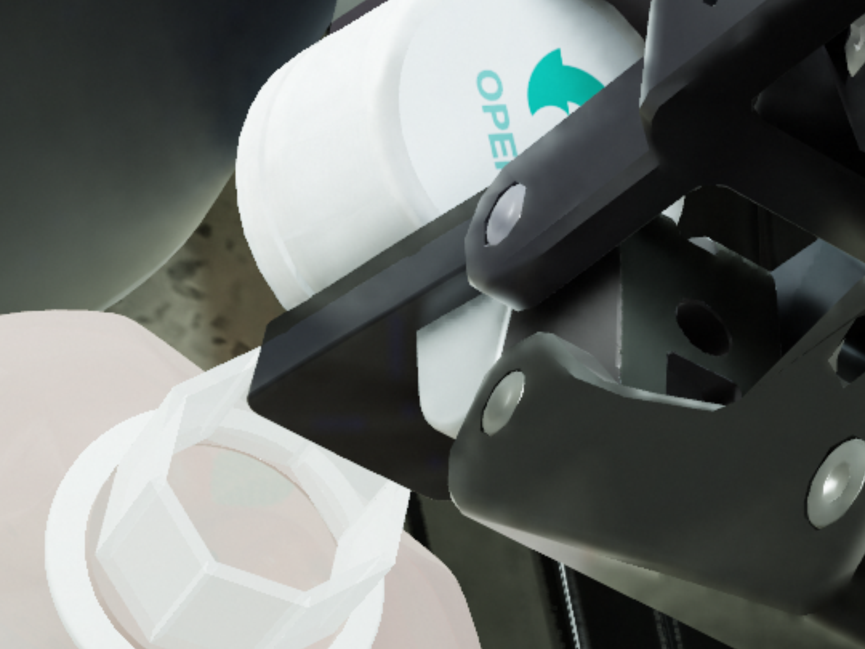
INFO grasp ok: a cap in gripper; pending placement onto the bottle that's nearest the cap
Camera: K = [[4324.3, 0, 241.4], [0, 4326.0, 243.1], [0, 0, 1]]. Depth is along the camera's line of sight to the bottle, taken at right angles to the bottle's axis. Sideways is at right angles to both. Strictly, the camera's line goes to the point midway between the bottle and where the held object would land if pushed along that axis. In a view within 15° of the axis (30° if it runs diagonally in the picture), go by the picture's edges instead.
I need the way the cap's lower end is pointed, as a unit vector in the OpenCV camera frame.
[-0.50, 0.33, 0.80]
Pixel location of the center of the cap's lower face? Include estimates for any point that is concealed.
x=394, y=209
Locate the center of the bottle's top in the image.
x=283, y=474
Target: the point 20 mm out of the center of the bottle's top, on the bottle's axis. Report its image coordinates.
x=357, y=384
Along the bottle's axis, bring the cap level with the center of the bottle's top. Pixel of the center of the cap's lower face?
x=267, y=375
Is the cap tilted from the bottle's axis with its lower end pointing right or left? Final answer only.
Left
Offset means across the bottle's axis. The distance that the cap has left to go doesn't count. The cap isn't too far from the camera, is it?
Yes, it is.
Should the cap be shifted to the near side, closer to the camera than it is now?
Yes
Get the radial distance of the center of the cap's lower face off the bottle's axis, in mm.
9.8 mm
